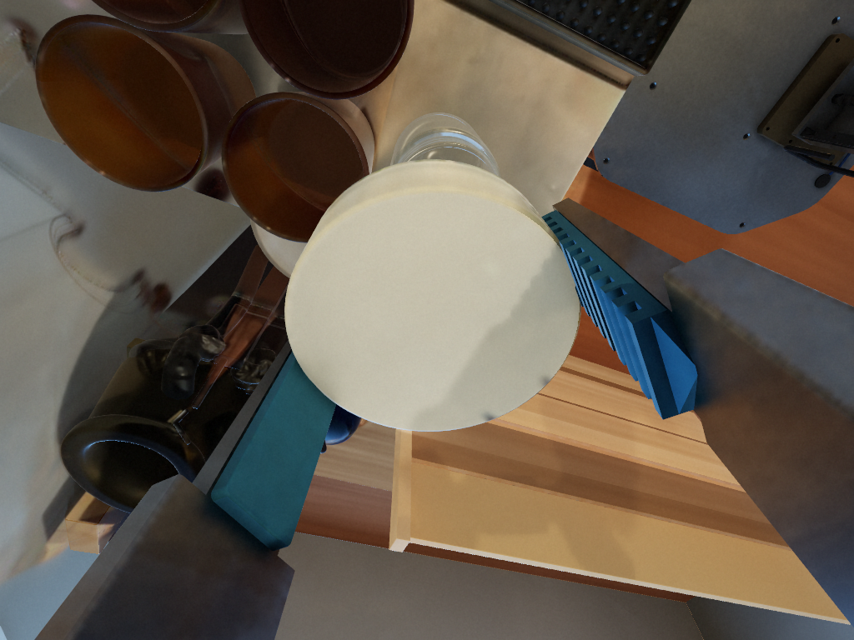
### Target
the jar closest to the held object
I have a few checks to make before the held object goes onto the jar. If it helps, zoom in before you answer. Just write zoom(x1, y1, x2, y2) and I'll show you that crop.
zoom(150, 40, 620, 510)
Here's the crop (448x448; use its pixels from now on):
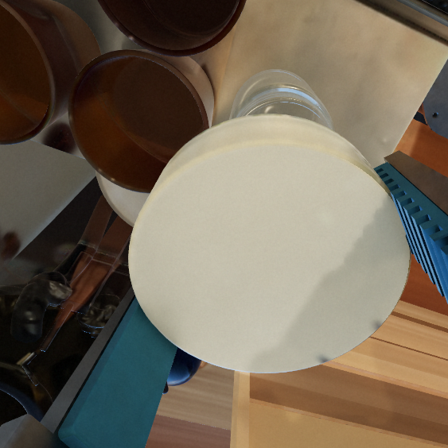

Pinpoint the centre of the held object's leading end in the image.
(267, 235)

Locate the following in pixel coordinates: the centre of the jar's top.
(282, 155)

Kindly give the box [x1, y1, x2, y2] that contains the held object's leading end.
[149, 113, 383, 321]

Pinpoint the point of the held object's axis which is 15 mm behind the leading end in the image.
(269, 267)

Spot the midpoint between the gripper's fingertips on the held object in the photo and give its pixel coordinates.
(270, 249)

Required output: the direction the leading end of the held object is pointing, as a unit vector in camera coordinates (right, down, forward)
[-0.03, -0.56, 0.83]

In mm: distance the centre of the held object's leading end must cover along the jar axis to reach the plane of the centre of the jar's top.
106.8 mm

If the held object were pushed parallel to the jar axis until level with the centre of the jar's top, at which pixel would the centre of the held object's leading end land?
(261, 132)

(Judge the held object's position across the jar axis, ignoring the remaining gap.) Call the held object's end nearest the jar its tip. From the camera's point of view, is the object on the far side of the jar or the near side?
The near side

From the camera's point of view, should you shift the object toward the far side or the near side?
The far side

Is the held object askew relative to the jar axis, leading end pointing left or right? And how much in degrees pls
0°
